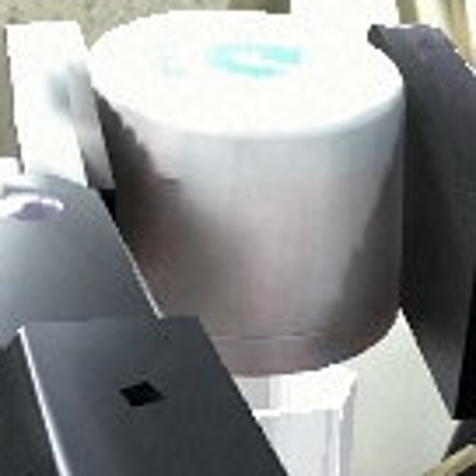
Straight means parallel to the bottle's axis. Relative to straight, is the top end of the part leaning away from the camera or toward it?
It leans 15 degrees toward the camera.

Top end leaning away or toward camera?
toward

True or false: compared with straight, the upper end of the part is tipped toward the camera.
True
